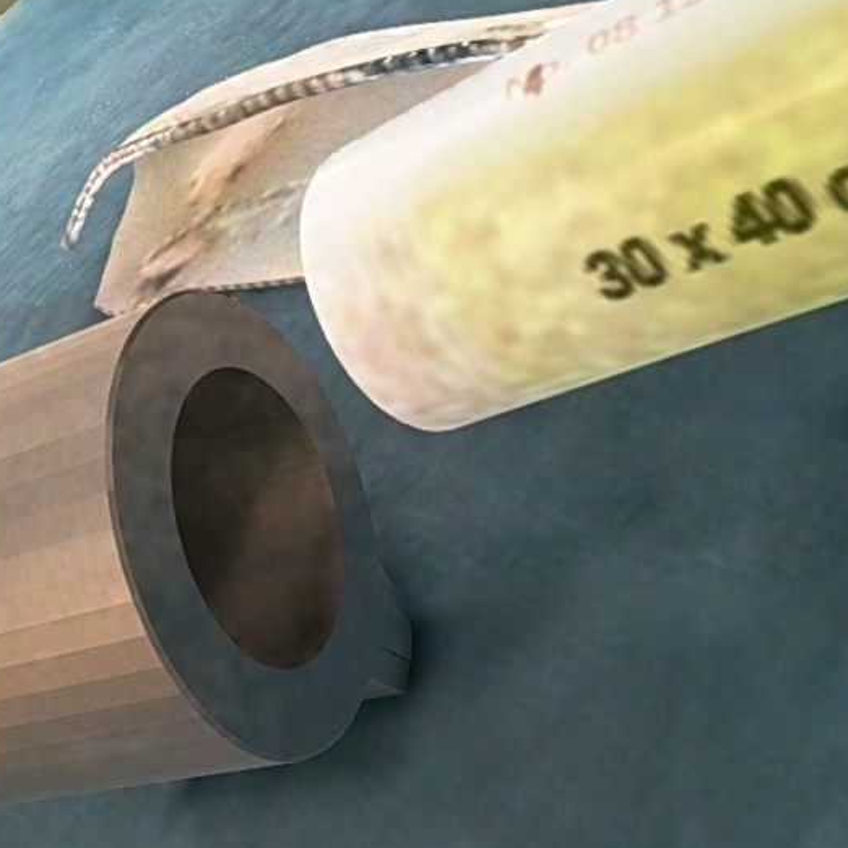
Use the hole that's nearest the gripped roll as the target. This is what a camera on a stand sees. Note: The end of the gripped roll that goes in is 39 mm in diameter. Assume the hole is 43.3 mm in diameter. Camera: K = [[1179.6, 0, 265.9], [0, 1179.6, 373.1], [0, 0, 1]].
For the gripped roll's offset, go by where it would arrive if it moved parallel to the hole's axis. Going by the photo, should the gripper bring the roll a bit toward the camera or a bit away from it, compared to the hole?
A bit away from the camera, 1.8 mm.

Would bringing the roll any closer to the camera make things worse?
Yes

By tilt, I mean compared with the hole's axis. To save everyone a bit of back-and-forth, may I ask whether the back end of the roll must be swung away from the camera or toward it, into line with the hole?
Away

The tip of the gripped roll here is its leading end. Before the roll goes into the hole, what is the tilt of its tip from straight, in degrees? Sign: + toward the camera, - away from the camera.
-11°

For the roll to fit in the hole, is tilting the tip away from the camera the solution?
No

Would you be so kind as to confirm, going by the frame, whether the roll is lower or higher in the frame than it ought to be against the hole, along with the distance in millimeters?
Higher, 23.3 mm
